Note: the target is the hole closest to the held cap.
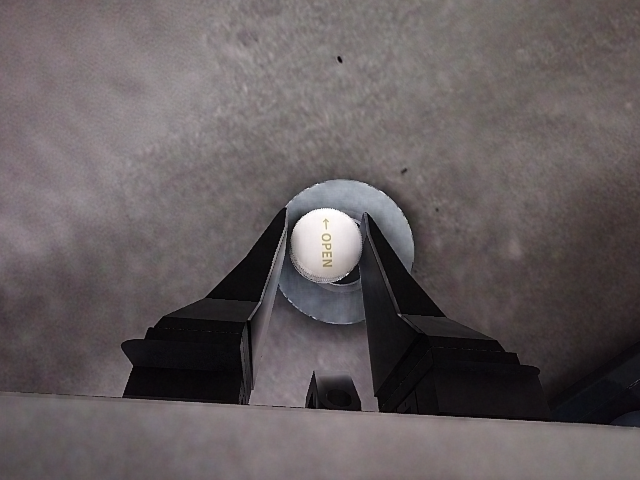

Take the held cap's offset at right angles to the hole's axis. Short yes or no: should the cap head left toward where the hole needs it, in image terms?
No
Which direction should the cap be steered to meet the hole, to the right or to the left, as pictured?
It should be steered to the right.
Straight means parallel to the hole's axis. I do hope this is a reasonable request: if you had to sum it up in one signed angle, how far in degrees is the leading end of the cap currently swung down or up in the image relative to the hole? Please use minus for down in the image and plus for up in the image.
-10°
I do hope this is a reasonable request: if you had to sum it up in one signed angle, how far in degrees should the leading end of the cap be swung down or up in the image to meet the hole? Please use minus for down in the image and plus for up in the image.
+10°
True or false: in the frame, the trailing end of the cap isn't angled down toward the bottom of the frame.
True
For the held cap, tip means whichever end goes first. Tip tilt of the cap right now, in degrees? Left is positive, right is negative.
+5°
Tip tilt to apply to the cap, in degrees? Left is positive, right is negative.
-5°
